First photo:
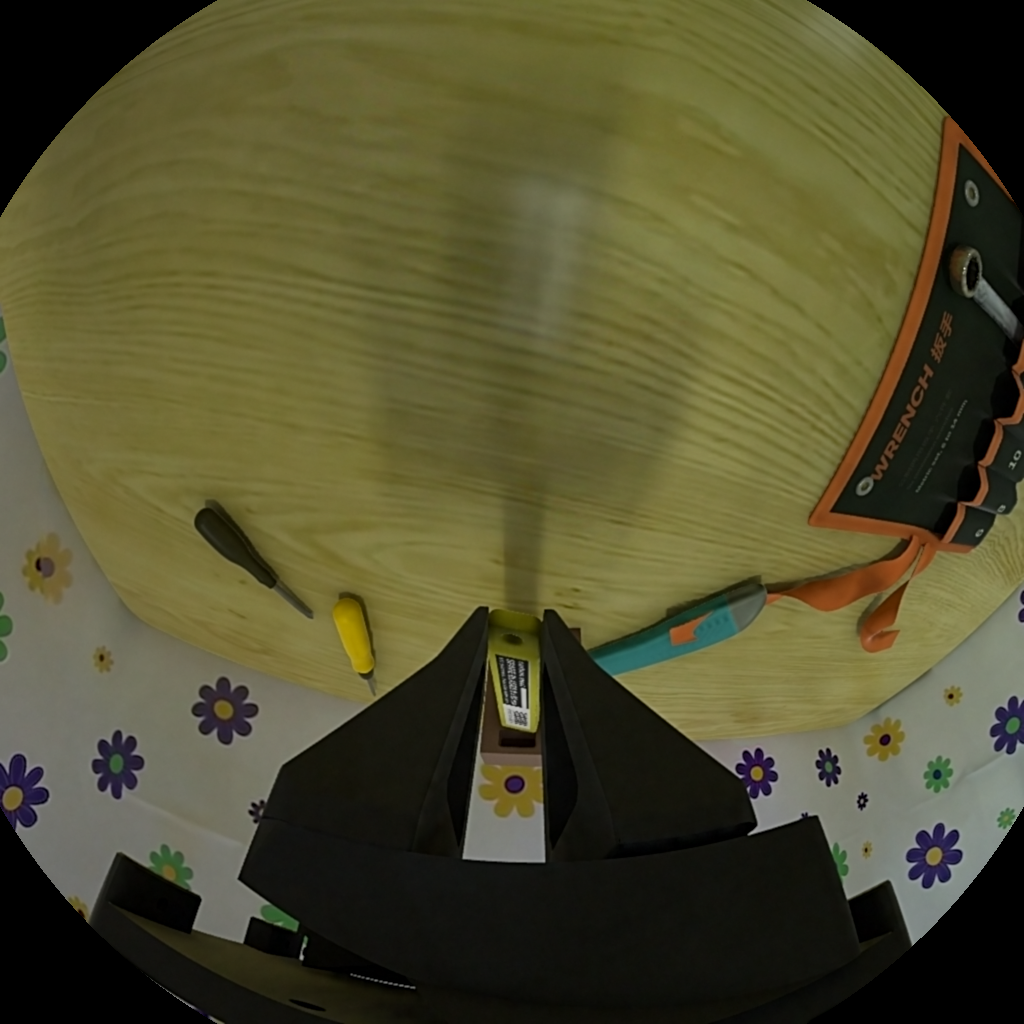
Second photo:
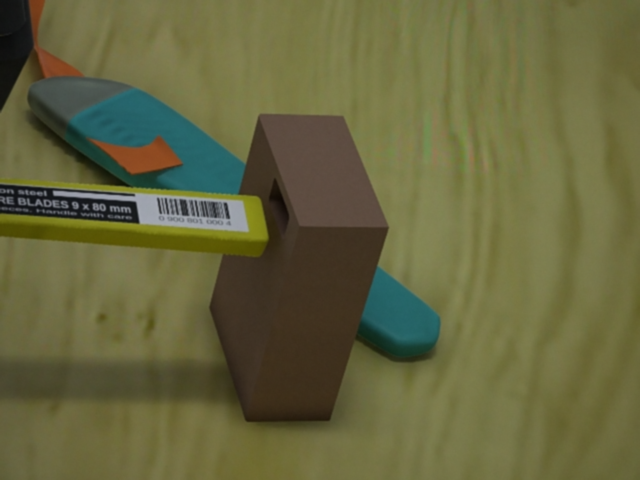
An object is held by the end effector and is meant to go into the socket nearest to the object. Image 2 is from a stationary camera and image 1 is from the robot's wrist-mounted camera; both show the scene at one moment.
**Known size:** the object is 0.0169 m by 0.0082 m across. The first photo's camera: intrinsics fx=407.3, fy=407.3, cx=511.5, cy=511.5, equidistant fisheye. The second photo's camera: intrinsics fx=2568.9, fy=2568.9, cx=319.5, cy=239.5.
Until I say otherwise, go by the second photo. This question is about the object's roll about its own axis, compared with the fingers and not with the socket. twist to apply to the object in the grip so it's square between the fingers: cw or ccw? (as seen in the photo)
ccw

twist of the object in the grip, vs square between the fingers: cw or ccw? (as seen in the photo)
cw

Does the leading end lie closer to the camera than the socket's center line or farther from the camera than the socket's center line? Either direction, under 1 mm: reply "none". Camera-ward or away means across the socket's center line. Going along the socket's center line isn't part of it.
Farther

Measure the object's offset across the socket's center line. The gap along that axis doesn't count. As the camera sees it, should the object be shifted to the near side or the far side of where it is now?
the near side

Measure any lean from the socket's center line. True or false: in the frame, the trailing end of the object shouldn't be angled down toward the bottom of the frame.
False

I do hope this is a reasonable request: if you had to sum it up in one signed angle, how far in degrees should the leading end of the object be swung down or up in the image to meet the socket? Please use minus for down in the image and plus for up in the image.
+3°

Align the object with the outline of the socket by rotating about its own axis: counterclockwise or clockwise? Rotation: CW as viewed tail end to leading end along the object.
Counterclockwise

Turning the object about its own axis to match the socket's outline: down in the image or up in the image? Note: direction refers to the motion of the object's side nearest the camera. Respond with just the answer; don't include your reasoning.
Up

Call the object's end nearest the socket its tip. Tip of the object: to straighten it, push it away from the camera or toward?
Toward

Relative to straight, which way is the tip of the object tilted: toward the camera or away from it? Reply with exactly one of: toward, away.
away

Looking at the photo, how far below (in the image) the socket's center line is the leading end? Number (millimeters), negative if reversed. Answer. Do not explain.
5.2

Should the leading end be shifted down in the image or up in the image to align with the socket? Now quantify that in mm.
5.2 mm up

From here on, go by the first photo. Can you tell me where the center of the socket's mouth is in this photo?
[517, 738]

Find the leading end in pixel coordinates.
[520, 722]

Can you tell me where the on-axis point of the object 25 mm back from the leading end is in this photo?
[519, 707]

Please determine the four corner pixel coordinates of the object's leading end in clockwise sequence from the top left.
[505, 711], [539, 718], [535, 733], [501, 725]

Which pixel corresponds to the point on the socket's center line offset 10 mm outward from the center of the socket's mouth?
[516, 732]

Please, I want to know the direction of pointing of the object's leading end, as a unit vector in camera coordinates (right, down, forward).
[0.03, 0.71, 0.71]

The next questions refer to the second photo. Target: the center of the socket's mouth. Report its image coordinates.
[278, 208]

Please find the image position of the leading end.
[261, 226]

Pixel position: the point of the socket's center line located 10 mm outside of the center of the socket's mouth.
[245, 208]

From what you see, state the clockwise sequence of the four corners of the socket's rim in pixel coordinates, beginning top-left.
[274, 175], [289, 216], [282, 241], [268, 200]

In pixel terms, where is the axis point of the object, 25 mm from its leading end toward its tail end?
[177, 220]

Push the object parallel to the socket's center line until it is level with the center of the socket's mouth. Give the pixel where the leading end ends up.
[272, 226]

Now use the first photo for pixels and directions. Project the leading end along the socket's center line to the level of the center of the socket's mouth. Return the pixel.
[520, 724]

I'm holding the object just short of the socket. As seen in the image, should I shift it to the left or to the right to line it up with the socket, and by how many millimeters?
To the left, 2.3 mm

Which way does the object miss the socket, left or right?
right
